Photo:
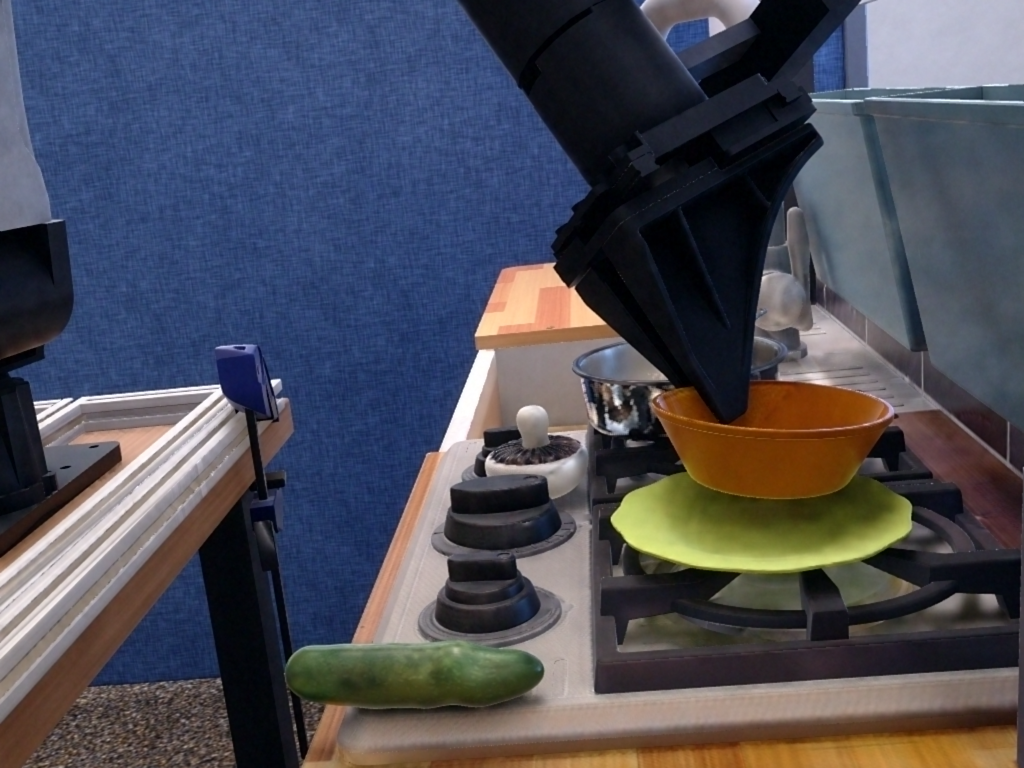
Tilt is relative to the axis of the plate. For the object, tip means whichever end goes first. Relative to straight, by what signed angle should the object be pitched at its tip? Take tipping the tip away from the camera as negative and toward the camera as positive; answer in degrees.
-4°
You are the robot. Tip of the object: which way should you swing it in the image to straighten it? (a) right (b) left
a
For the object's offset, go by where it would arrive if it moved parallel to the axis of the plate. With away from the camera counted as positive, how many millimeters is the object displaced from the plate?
18.2 mm
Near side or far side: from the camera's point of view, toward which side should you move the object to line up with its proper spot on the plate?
Near side
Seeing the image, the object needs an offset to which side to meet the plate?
The right
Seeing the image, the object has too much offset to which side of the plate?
The left
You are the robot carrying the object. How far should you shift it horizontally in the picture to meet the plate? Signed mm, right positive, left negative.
+0.8 mm
